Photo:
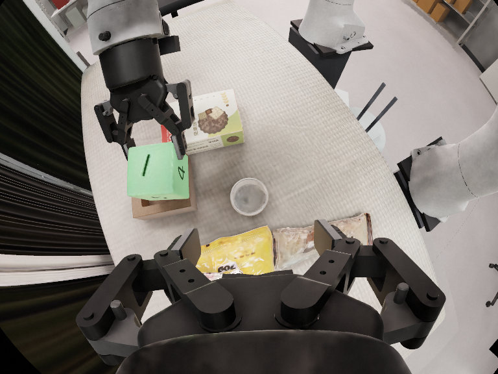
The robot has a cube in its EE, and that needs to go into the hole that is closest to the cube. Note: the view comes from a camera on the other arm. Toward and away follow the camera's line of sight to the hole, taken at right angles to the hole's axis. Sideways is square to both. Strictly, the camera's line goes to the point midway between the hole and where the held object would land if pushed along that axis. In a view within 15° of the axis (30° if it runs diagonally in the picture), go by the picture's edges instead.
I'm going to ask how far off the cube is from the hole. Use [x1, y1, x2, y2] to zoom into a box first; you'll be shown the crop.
[80, 100, 230, 250]
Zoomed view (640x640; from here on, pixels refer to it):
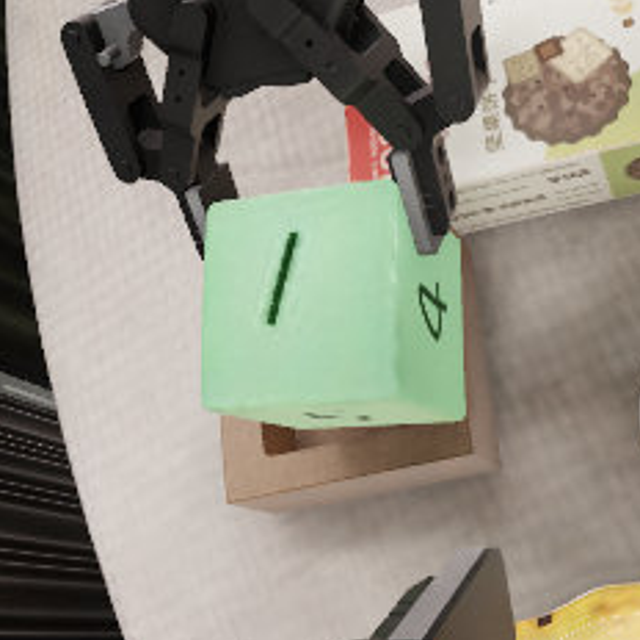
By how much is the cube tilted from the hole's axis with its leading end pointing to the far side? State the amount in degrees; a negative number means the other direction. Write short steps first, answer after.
Leading end at (376, 334)
50 mm back along its center line: (317, 306)
If it were straight, that would be at (319, 291)
The difference has a component of 6.2 px to the near side
At about 2.5 px/mm, that's 6.2 / 2.5 = 2.5 mm
Its tail end leans asin(2.5 / 50) = 3° that way, so its leading end points to the far side
Answer: 3
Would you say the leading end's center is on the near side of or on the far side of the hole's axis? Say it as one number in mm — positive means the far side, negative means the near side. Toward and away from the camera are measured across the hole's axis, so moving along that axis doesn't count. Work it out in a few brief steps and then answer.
Leading end at (376, 334), hole at (329, 358)
Gap along the axis ≈ 22.9 mm
Pushed straight in, it lands at (398, 350)
Its miss has a component of 53.6 px to the near side
Scale that way ≈ 2.13 px/mm
Offset = 53.6 / 2.13 = 25.2 mm
Answer: -25.2
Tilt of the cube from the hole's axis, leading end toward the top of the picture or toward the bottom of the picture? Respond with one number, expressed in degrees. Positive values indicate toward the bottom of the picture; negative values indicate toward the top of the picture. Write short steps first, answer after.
Leading end at (376, 334)
50 mm back along its center line: (317, 306)
If it were straight, that would be at (319, 291)
The difference has a component of 13.2 px toward the bottom of the picture
At about 3.05 px/mm, that's 13.2 / 3.05 = 4.3 mm
Its tail end leans asin(4.3 / 50) = 5° that way, so its leading end points toward the top of the picture
Answer: -5
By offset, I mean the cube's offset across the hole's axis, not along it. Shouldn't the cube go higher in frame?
No
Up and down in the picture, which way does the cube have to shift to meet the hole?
Down
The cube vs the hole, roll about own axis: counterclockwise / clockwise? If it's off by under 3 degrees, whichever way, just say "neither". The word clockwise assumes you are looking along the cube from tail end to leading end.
Clockwise
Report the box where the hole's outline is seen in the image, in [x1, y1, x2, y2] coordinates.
[251, 259, 420, 458]
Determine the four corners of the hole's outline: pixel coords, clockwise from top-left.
(251, 299), (402, 259), (420, 424), (261, 458)
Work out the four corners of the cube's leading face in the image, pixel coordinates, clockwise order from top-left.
(298, 255), (465, 237), (466, 420), (293, 429)
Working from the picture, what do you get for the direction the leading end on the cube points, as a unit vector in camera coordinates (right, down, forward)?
[0.03, 0.14, 0.99]
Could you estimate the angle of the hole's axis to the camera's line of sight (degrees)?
30
